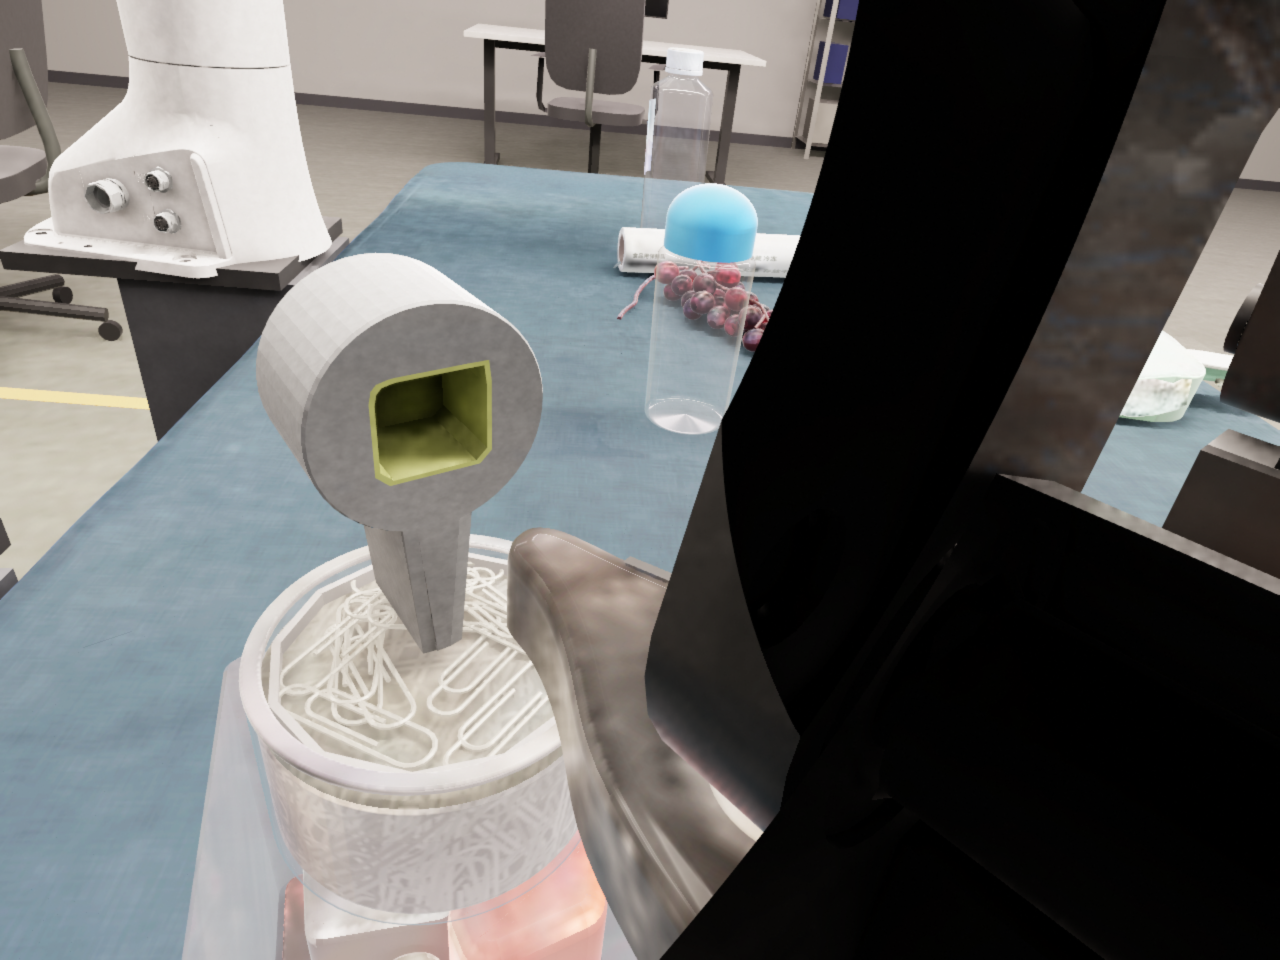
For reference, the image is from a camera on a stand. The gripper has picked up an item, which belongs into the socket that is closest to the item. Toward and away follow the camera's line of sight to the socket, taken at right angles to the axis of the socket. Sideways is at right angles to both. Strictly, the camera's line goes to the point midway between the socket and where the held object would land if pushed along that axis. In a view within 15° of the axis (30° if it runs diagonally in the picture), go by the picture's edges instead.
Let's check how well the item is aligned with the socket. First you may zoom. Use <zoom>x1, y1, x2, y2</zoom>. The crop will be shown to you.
<zoom>240, 260, 730, 750</zoom>
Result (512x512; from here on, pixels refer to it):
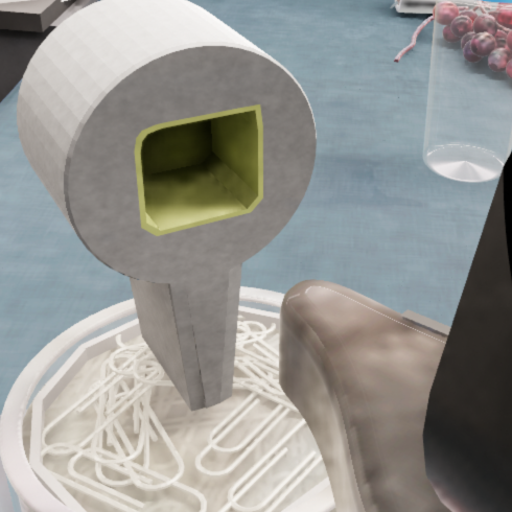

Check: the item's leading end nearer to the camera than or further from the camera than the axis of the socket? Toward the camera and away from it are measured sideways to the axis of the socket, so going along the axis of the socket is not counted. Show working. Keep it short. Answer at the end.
Leading end at [294, 323], socket at [203, 171]
Gap along the axis ≈ 28.7 mm
Pushed straight in, it lands at [193, 209]
Its miss has a component of 22.1 px further from the camera
Scale that way ≈ 6.07 px/mm
Offset = 22.1 / 6.07 = 3.6 mm
So: further

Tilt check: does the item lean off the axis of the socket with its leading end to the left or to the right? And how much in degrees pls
5 degrees left

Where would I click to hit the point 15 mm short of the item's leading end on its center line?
[375, 394]
